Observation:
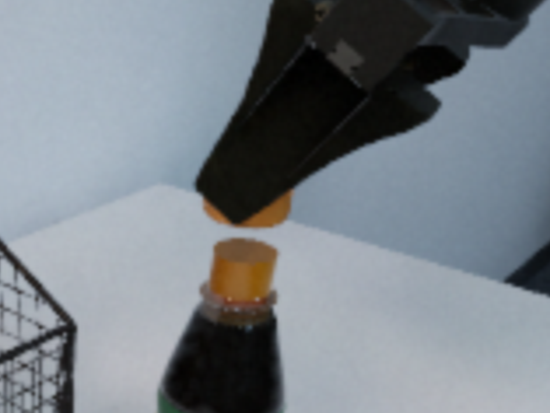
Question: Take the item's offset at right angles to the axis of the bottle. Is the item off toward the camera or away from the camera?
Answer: toward the camera

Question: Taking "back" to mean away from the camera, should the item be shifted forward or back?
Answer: back

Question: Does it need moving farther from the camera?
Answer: Yes.

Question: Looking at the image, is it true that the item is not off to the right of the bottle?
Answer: Yes
